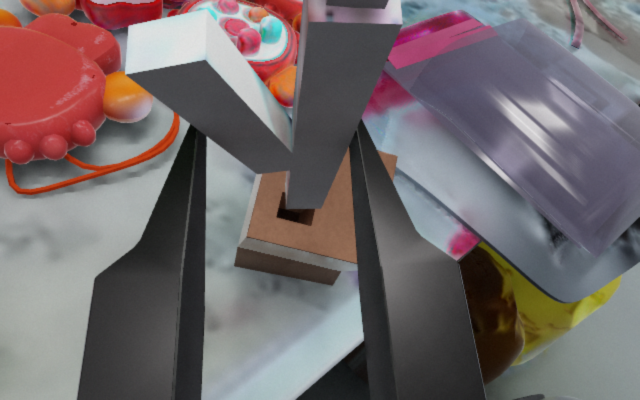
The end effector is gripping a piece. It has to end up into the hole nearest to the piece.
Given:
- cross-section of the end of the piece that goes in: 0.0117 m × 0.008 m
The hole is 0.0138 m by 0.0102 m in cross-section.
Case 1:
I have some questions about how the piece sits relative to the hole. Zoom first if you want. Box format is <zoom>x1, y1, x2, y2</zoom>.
<zoom>230, 130, 360, 260</zoom>
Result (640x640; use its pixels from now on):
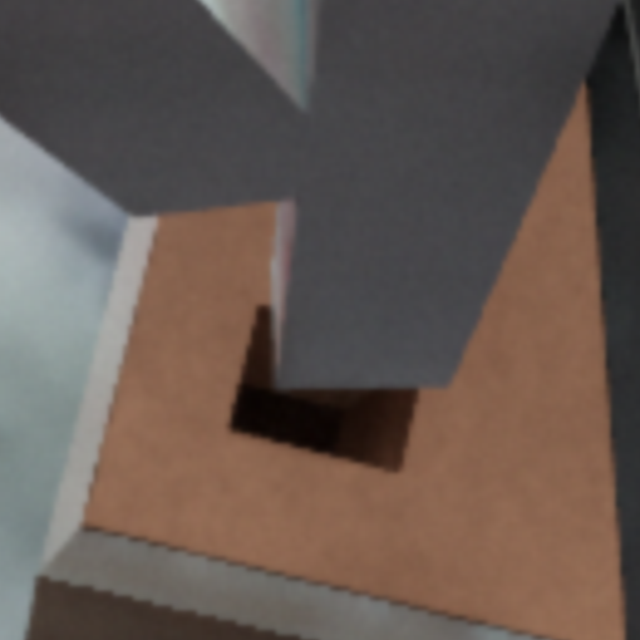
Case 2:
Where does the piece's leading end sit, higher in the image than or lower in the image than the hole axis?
Lower
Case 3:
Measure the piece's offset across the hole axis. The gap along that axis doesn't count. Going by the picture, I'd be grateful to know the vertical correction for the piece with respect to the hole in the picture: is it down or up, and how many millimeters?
Up, 1.1 mm
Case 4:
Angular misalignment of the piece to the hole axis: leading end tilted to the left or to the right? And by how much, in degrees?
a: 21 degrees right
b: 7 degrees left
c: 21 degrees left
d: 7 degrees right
d
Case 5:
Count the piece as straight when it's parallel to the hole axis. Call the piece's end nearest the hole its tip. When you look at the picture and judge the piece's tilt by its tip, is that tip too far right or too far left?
The tip is too far right.
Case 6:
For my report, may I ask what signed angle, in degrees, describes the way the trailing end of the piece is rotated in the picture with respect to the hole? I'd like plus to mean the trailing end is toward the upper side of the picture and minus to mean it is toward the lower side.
+5°
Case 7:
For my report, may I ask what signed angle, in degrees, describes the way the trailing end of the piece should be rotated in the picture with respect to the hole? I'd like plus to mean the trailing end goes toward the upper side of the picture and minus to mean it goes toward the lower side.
-5°
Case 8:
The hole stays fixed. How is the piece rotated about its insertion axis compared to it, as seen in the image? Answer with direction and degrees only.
counterclockwise 14 degrees
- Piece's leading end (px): [360, 327]
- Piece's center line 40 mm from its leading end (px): [433, 103]
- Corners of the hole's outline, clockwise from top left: [258, 303], [428, 348], [400, 473], [227, 429]
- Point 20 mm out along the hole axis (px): [383, 344]
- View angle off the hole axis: 14 degrees
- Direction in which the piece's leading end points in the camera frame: [-0.12, 0.25, 0.96]
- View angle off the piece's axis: 16 degrees
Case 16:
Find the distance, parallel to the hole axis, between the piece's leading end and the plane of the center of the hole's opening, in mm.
Can't tell exactly from nearly end-on: roughly 24 to 43 mm. A look from the side would settle it.
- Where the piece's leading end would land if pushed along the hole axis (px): [276, 401]
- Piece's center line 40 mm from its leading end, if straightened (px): [534, 174]
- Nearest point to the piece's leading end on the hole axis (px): [423, 312]
